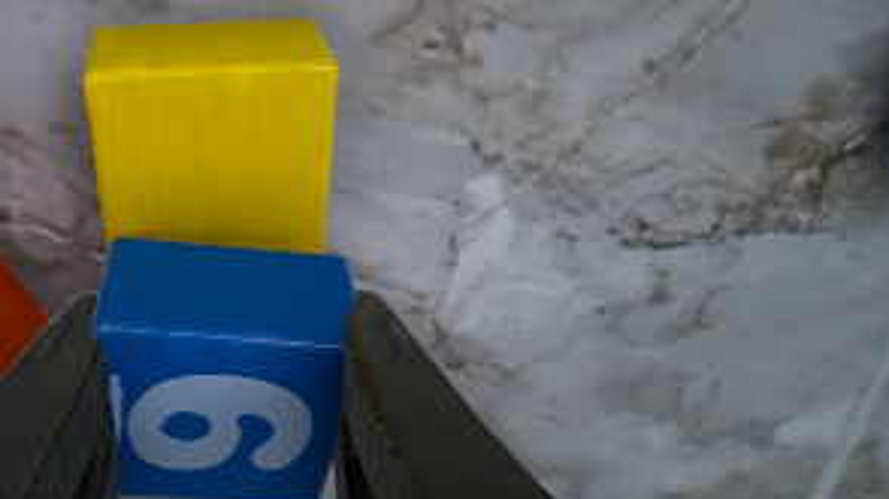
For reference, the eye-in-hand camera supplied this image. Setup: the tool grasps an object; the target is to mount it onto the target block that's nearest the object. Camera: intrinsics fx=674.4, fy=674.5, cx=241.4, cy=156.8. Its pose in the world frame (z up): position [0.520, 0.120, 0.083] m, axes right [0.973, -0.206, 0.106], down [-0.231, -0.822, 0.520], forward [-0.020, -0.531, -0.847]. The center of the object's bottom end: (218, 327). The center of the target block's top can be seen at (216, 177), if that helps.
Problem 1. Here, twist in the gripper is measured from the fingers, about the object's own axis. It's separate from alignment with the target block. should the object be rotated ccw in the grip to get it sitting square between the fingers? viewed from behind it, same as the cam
yes
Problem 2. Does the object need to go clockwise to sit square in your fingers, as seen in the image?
No
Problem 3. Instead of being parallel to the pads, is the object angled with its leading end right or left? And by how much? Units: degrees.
Left, 1°
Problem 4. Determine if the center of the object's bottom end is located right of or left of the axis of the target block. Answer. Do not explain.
Left
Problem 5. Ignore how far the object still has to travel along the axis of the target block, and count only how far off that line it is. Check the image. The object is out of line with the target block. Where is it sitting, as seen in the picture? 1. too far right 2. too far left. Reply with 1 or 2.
2
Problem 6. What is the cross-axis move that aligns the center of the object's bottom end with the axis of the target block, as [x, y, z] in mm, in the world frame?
[4.4, 17.8, 0.0]
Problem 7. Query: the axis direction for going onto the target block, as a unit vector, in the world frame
[0.00, 0.00, -1.00]
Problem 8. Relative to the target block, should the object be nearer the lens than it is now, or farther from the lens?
Nearer
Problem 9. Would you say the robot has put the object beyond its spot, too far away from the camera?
Yes
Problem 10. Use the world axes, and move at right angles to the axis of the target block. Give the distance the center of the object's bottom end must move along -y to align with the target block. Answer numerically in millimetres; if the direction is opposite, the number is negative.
-18
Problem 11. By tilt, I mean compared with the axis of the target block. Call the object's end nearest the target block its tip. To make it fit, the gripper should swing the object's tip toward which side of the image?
Left
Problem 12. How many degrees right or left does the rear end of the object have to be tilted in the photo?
5° right.
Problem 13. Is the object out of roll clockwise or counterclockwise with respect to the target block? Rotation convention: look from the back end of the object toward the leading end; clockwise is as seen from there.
Clockwise
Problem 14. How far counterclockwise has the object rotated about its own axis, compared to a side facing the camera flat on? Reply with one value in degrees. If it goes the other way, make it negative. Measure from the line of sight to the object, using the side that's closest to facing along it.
-6
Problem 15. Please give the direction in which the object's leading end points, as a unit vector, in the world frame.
[0.08, -0.02, -1.00]
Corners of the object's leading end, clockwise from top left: (110, 230), (349, 251), (306, 406), (104, 393)
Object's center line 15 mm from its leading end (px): (218, 429)
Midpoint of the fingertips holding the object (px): (221, 324)
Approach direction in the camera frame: [-0.11, -0.52, 0.85]
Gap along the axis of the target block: 7 mm
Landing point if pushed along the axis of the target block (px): (214, 291)
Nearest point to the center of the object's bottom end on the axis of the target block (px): (220, 209)
